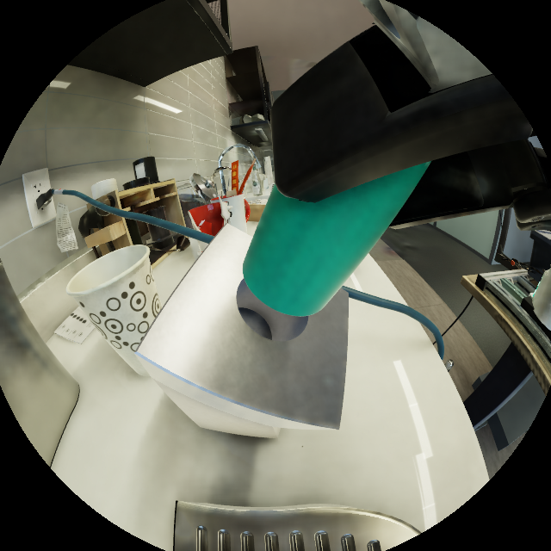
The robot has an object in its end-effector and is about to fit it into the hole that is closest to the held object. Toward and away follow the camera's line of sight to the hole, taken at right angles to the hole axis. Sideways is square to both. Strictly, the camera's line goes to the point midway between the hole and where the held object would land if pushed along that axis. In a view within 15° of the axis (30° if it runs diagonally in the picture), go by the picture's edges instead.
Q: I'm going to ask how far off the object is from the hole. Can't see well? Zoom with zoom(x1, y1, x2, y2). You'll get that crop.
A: zoom(180, 150, 440, 410)
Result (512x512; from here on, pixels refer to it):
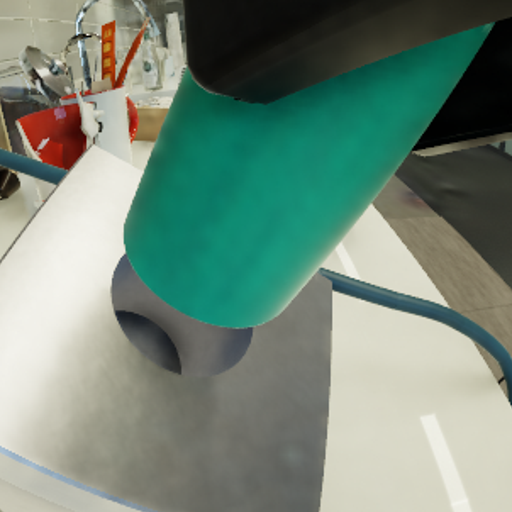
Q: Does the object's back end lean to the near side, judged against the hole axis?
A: No
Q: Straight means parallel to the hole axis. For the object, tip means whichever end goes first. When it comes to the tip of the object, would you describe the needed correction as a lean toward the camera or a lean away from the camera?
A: Away
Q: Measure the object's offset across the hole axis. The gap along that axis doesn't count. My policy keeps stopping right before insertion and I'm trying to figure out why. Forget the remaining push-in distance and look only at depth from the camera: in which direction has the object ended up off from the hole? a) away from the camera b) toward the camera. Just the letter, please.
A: b
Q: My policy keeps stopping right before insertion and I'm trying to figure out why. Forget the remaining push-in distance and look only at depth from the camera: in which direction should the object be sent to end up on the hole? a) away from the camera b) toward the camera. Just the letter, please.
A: a
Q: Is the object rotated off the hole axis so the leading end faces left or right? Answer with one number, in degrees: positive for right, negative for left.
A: 9
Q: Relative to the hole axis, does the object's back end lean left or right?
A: Left
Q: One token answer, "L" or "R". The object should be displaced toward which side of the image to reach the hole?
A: R
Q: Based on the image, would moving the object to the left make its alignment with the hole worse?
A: Yes
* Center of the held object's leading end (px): (210, 253)
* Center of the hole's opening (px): (187, 301)
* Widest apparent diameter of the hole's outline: 157 px
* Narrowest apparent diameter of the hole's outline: 122 px
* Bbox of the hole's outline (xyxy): [110, 237, 253, 376]
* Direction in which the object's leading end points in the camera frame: [-0.36, 0.69, 0.63]
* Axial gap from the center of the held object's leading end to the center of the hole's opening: 18.9 mm
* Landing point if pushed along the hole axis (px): (164, 306)
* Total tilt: 10°
